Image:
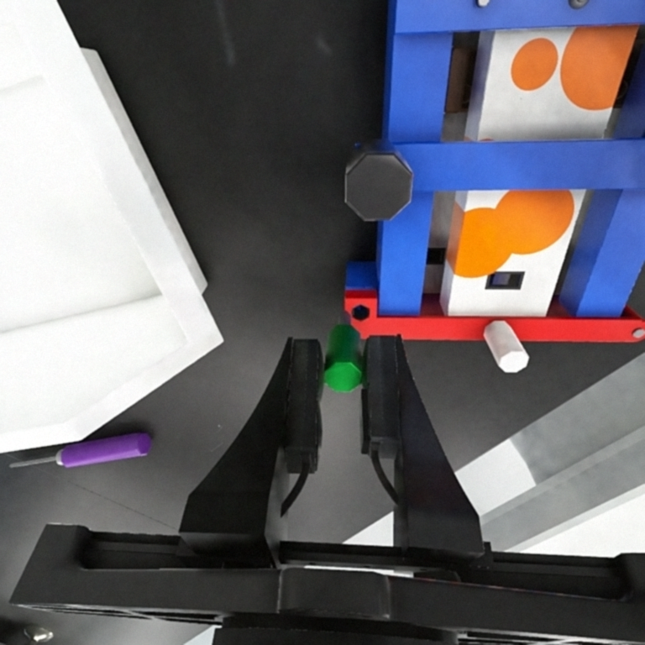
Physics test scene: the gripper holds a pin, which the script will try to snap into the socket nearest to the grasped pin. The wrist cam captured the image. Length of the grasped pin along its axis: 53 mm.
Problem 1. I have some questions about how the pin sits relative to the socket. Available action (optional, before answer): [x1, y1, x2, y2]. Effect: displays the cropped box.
[290, 280, 390, 380]
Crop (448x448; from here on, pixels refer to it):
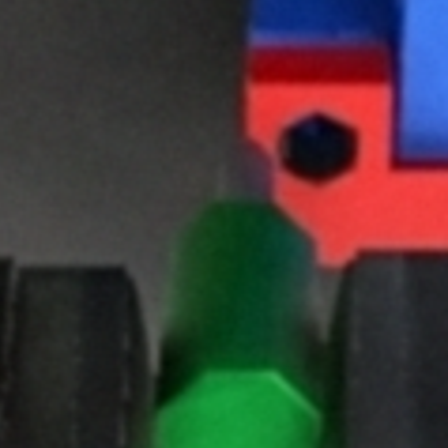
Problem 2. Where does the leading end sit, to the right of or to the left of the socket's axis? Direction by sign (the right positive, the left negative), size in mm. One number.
-7.6
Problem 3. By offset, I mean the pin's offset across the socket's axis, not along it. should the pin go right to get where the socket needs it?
yes
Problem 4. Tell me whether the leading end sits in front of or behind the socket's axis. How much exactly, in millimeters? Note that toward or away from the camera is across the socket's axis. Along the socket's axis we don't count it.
3.7 mm in front
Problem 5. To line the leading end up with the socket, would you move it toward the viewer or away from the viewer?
Away
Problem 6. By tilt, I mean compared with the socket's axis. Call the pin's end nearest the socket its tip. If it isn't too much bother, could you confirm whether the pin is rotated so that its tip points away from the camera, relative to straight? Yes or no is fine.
Yes
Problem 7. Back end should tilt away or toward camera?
away
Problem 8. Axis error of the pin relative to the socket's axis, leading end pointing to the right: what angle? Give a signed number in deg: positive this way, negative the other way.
0
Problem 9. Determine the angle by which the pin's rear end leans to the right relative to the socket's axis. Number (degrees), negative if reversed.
0
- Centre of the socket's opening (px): (318, 147)
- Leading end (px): (248, 147)
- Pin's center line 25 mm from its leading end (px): (244, 265)
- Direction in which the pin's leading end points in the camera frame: [0.07, -0.48, 0.88]
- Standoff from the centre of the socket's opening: 6.5 mm
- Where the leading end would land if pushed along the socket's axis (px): (250, 118)
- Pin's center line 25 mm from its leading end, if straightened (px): (242, 280)
